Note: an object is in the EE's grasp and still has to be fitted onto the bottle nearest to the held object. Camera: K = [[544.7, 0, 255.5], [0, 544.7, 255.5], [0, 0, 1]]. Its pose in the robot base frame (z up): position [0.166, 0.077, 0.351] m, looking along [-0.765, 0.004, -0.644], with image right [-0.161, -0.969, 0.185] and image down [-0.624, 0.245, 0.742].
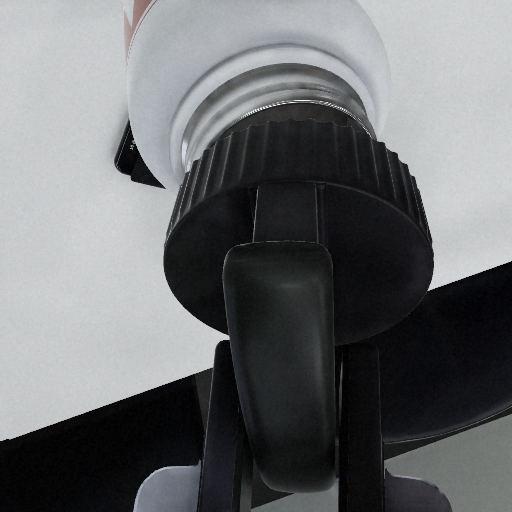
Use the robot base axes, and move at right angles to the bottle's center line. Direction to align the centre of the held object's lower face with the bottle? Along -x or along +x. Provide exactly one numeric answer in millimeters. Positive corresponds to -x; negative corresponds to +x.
0
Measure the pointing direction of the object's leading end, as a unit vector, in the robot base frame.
[-0.03, -0.24, -0.97]
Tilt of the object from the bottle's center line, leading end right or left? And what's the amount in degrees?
Right, 14°
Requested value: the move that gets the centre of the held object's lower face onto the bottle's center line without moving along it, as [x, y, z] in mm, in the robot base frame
[-0.1, -0.3, 0.0]
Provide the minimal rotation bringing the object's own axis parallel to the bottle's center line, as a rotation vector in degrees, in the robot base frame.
[14, -2, 0]
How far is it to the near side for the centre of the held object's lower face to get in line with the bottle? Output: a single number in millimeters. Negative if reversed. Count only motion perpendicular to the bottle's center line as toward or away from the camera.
0
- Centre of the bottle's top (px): (285, 182)
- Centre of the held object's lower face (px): (296, 218)
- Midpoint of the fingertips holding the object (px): (296, 364)
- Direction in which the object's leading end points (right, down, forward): [0.06, -0.76, 0.65]
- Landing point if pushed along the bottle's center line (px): (285, 182)
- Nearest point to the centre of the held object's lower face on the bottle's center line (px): (297, 218)
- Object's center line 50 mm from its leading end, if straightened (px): (348, 373)
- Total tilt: 14°
